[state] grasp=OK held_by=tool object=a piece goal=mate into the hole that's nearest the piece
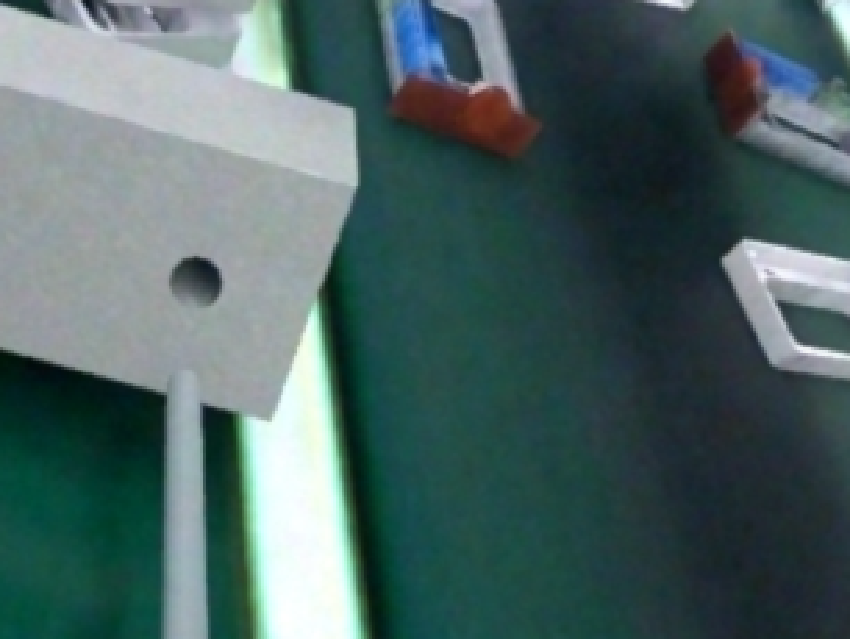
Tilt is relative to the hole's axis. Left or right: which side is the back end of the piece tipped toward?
Right
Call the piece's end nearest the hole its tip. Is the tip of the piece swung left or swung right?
It's swung left.
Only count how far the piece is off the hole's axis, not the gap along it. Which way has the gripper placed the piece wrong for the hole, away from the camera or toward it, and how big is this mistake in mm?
Away from the camera, 8.9 mm.
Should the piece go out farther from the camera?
No
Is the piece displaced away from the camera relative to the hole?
Yes
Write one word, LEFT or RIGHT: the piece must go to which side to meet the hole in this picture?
LEFT
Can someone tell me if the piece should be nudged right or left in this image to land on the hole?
It should be nudged left.
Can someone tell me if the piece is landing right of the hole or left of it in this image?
It's landing right of it.
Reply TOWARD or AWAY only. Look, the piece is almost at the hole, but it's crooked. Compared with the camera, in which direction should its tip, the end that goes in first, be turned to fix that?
TOWARD
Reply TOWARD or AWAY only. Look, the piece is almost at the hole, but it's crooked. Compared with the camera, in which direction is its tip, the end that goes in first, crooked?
AWAY
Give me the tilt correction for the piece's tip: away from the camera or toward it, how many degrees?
Toward the camera, 2°
